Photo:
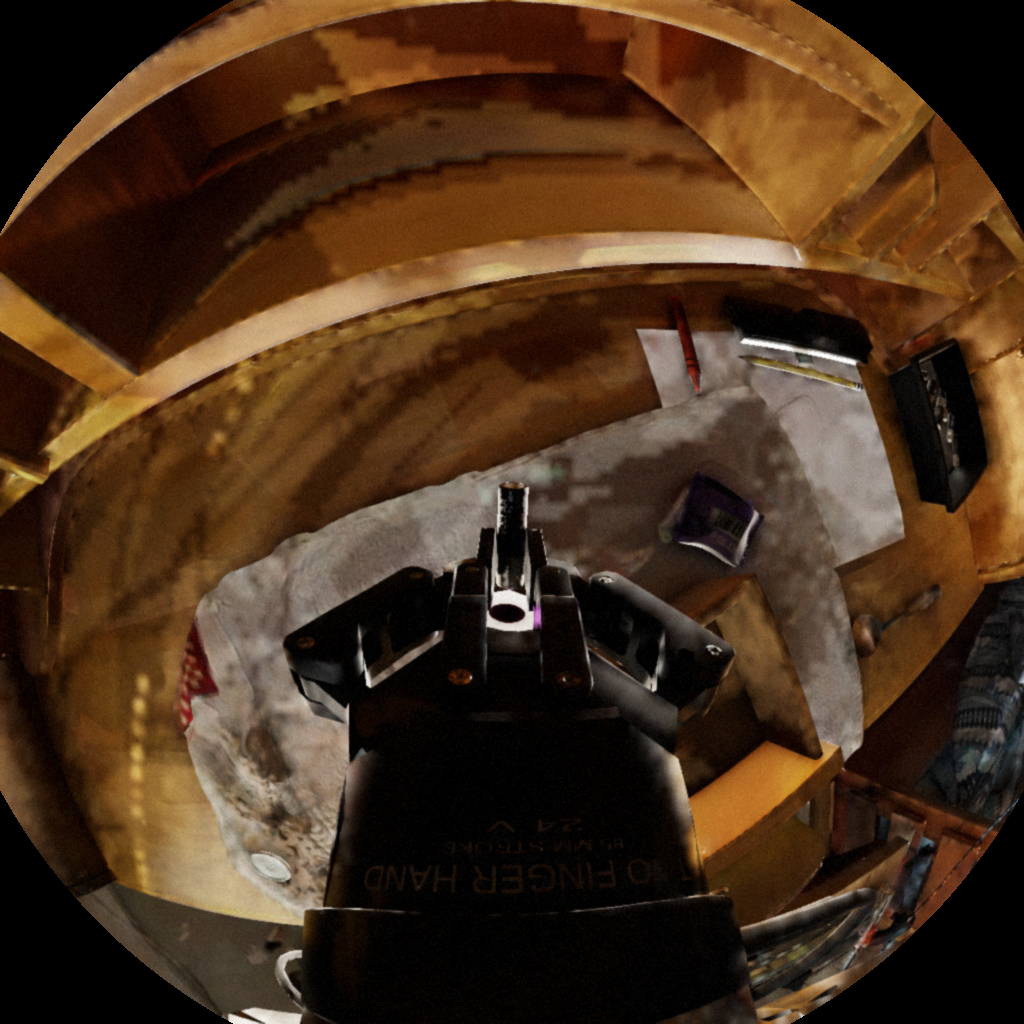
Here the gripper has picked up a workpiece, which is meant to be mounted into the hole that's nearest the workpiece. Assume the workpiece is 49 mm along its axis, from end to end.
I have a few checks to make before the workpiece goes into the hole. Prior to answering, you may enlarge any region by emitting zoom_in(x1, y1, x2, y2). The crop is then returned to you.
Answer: zoom_in(420, 480, 590, 650)
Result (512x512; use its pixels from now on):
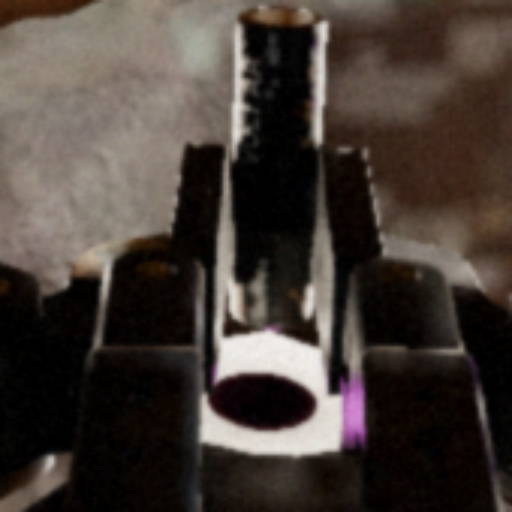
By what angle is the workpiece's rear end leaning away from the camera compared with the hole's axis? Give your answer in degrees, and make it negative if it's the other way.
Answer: -1.0
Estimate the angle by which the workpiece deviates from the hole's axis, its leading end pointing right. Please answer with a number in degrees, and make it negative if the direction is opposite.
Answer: 0.8
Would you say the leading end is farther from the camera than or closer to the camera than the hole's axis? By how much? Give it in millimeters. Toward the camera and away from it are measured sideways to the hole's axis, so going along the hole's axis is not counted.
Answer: closer, 1.8 mm
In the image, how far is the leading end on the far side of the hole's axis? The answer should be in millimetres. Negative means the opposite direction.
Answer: -1.8
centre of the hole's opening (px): (262, 400)
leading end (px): (270, 317)
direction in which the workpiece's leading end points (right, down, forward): [-0.07, 0.95, 0.29]
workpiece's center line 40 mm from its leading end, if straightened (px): (292, 75)
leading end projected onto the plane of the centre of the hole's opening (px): (261, 405)
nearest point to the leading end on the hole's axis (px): (270, 312)
